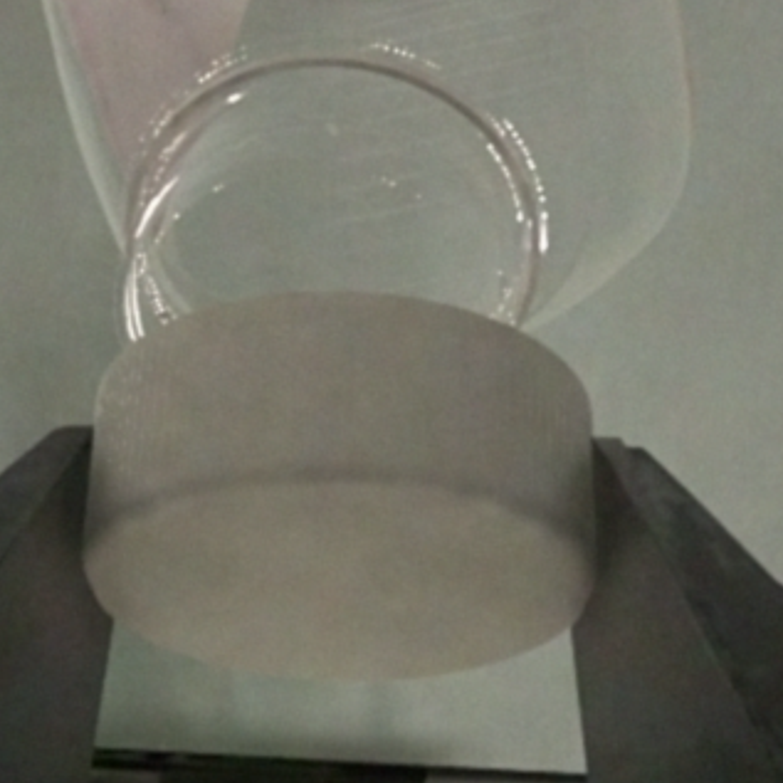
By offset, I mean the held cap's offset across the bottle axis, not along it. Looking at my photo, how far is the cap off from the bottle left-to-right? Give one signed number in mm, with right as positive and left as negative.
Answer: +3.7 mm
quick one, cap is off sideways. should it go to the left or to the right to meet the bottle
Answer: to the left
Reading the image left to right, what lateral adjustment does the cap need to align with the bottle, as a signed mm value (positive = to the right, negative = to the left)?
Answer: -3.7 mm
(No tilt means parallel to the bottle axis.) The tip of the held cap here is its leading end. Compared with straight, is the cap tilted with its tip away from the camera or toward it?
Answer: It's tilted with its tip toward the camera.
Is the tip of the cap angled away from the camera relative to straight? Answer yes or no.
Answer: no
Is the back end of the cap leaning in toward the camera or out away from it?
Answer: away
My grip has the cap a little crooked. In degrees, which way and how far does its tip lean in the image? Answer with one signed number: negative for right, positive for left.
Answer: 6°
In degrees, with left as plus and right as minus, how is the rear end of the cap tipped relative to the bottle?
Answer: -6°
